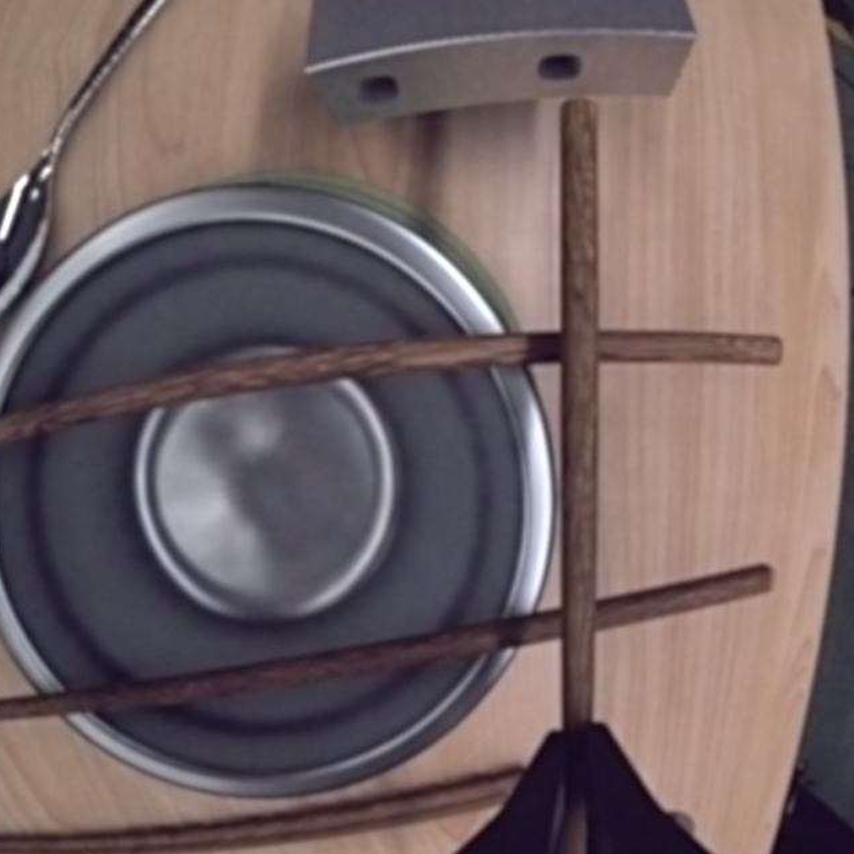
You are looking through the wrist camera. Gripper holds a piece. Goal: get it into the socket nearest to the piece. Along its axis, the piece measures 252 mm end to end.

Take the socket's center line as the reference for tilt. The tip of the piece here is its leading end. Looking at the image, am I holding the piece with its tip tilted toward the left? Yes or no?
No

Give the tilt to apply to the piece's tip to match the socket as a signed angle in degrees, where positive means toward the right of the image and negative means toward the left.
-7°

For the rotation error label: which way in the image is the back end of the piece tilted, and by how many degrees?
Left, 7°

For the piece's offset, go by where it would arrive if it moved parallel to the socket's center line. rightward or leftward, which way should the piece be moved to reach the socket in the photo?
leftward

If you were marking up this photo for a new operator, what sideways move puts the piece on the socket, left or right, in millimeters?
Left, 2.3 mm
